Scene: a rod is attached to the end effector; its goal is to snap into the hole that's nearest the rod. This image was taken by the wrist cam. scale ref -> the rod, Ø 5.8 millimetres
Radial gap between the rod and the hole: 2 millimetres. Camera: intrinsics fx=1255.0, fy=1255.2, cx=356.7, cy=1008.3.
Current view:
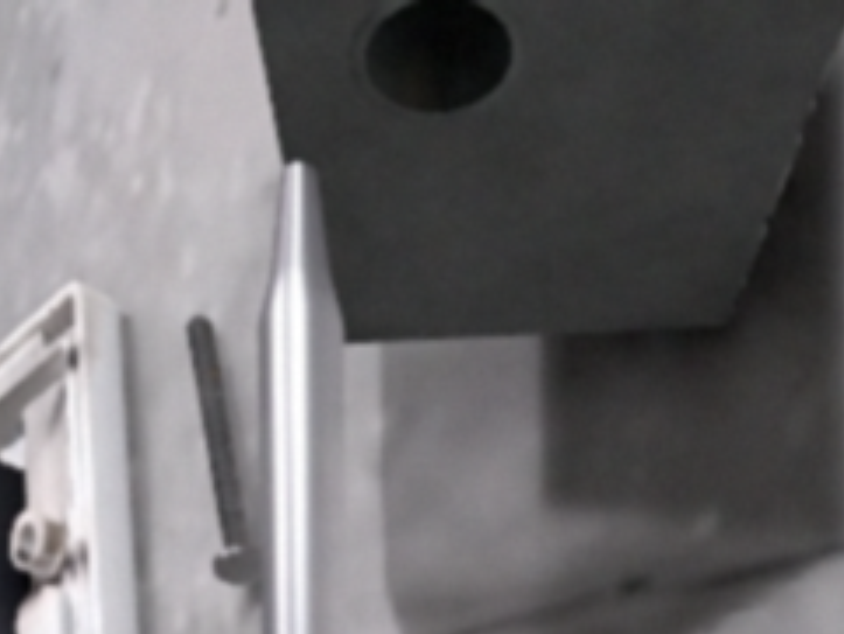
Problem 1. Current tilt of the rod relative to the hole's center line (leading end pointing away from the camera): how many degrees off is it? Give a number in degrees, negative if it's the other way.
-4
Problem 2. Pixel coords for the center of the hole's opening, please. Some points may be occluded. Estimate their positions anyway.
(438, 58)
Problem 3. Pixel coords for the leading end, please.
(298, 173)
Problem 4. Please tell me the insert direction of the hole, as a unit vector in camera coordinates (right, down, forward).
[-0.01, -1.00, 0.02]
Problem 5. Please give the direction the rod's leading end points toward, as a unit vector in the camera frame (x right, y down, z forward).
[-0.01, -1.00, -0.05]
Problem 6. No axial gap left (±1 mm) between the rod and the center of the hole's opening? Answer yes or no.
no
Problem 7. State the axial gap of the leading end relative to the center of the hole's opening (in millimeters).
7.5 mm
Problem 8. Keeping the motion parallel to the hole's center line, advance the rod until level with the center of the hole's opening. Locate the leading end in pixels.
(298, 63)
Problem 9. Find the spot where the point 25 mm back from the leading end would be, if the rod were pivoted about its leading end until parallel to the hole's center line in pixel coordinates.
(301, 543)
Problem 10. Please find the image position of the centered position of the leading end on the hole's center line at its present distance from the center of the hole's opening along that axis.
(439, 169)
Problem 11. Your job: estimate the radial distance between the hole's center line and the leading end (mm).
9.4 mm
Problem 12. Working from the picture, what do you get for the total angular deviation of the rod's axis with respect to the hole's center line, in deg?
4 degrees
